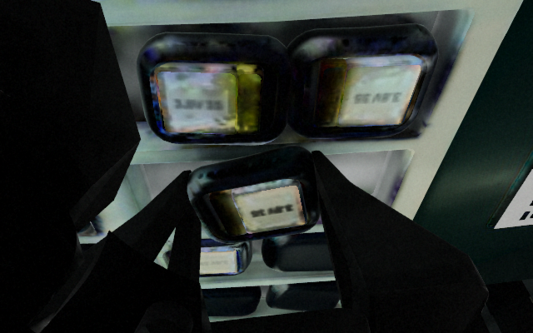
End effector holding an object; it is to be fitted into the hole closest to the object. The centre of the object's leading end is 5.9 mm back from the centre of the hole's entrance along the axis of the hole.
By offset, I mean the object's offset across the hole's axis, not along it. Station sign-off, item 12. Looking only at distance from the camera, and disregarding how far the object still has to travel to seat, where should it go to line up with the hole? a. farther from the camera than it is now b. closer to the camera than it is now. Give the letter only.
a
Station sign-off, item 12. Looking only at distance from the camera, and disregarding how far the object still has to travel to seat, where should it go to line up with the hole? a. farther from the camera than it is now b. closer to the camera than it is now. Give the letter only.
a
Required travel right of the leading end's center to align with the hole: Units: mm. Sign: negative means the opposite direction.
+5.2
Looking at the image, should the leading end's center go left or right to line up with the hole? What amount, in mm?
right, 5.2 mm
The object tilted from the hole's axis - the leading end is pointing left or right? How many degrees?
0 degrees
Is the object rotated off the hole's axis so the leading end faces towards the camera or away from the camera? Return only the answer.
away
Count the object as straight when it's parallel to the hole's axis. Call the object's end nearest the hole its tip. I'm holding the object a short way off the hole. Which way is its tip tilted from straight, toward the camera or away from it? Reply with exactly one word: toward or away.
away
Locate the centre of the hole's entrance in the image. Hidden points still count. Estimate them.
[267, 196]
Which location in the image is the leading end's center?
[254, 185]
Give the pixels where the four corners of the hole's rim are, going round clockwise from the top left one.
[116, 165], [413, 149], [386, 220], [148, 234]
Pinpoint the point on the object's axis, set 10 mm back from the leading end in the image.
[255, 204]
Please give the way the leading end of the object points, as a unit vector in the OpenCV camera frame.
[-0.05, -0.71, 0.71]
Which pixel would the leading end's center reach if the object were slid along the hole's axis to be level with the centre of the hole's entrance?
[254, 174]
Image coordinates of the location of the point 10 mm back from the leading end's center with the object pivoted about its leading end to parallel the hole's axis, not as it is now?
[255, 205]
